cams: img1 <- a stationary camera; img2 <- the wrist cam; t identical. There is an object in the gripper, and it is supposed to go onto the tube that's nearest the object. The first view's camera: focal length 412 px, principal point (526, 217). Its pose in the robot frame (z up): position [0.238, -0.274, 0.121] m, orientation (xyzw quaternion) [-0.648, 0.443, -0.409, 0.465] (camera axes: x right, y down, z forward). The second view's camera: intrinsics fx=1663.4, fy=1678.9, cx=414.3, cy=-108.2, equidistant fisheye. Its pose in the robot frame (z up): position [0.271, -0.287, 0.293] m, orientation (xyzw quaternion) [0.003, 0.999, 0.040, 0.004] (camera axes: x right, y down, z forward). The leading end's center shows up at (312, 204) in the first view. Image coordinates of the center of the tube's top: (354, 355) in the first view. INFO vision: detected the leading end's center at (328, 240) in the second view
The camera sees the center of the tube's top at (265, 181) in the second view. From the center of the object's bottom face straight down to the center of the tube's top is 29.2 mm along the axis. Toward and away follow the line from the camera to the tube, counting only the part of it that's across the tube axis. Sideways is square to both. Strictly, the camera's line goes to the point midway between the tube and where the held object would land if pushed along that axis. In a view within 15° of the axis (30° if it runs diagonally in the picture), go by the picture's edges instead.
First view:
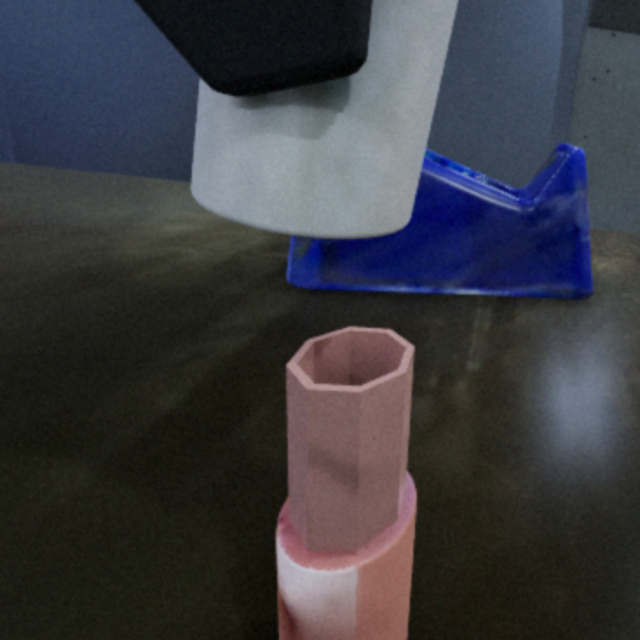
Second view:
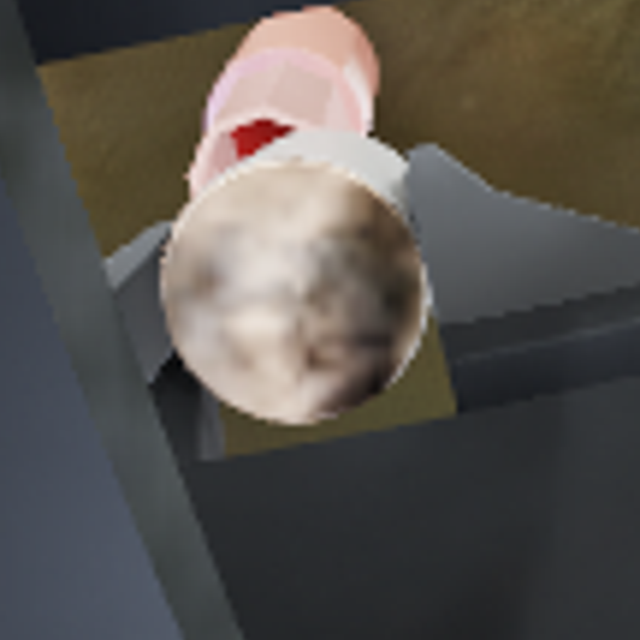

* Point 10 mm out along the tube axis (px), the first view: (356, 303)
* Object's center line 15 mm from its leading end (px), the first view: (330, 94)
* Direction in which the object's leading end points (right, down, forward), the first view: [-0.27, 0.93, 0.23]
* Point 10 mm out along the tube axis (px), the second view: (257, 200)
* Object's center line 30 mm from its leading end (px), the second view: (298, 282)
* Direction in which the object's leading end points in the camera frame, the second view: [0.05, 0.07, 1.00]
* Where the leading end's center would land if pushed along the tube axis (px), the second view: (341, 178)
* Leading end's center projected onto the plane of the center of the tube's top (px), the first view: (313, 390)
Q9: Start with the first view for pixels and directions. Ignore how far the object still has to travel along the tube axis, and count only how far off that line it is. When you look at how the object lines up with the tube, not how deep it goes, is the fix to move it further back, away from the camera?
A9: Yes
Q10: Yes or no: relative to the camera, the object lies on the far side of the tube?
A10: No
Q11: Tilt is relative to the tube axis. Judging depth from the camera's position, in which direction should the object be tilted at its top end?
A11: Away from the camera's position
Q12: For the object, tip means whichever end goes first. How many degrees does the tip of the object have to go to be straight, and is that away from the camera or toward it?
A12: 4°, toward the camera
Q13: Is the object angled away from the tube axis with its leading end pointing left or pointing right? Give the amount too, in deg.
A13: Left, 8 degrees
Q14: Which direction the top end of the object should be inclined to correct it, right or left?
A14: It should be inclined to the left.
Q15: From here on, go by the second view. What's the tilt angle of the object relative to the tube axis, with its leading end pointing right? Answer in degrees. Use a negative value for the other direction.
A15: 4
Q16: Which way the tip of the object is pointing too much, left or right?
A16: It points too much to the right.
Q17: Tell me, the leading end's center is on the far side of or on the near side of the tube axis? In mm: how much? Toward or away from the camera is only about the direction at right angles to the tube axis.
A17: Near side, 3 mm
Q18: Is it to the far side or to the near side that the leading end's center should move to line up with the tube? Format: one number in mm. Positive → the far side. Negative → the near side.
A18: 3
